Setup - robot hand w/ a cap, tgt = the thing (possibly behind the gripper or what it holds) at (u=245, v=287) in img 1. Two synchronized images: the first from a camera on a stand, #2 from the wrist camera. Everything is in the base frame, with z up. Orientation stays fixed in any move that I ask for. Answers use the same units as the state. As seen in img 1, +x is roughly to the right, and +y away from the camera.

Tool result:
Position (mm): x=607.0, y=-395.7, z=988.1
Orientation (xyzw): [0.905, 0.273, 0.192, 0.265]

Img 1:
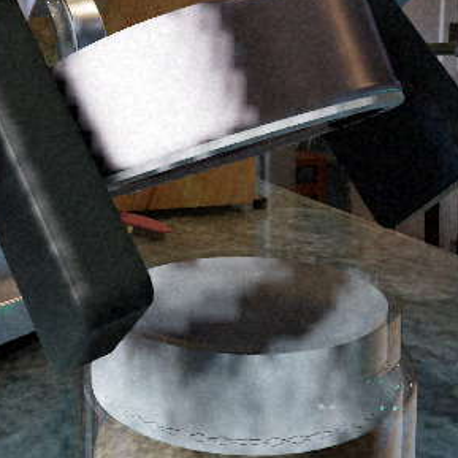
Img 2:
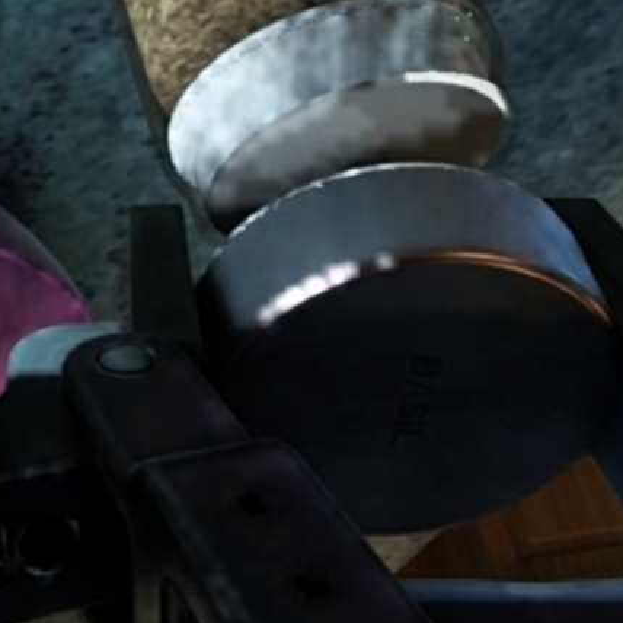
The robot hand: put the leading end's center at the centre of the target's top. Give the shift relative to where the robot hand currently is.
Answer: x=1.8, y=2.2, z=-17.5
